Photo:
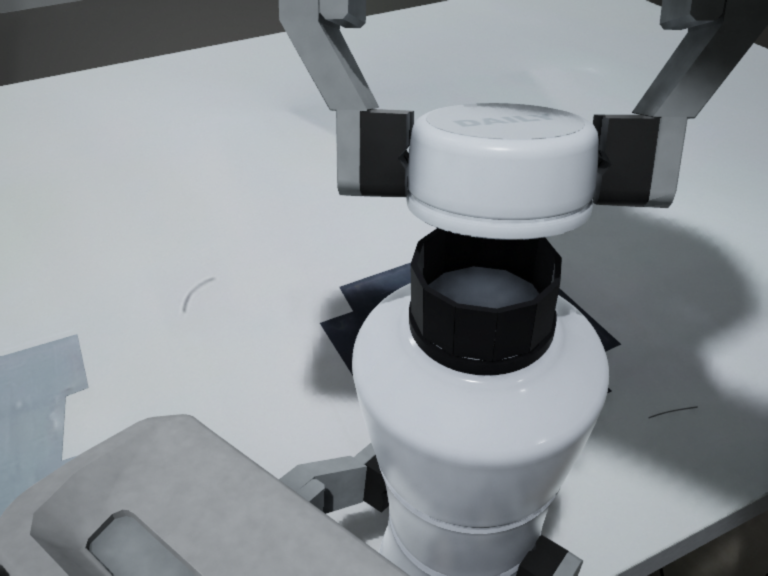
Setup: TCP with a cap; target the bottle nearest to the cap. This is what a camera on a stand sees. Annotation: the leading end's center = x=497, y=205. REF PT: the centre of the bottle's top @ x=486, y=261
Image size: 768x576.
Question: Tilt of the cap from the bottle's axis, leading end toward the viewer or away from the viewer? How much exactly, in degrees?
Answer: toward, 14 deg

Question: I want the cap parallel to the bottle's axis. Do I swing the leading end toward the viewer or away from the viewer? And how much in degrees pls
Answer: away, 14 deg

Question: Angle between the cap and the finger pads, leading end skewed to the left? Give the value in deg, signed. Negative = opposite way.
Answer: 0

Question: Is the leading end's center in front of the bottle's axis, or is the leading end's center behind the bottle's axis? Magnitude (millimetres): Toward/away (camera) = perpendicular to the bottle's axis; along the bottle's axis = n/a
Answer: behind, 5 mm

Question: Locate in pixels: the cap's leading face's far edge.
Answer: x=499, y=177

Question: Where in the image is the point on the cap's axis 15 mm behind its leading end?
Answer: x=502, y=137

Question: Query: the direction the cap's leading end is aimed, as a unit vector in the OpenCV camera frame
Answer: [0.00, 0.89, 0.46]

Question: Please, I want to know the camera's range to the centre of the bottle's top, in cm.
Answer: 15.0 cm

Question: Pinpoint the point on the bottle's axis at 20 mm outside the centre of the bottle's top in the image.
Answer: x=492, y=186

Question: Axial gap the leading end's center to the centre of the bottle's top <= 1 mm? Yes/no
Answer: no

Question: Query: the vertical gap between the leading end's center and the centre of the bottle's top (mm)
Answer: 12 mm

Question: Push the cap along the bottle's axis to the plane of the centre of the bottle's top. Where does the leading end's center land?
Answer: x=492, y=249
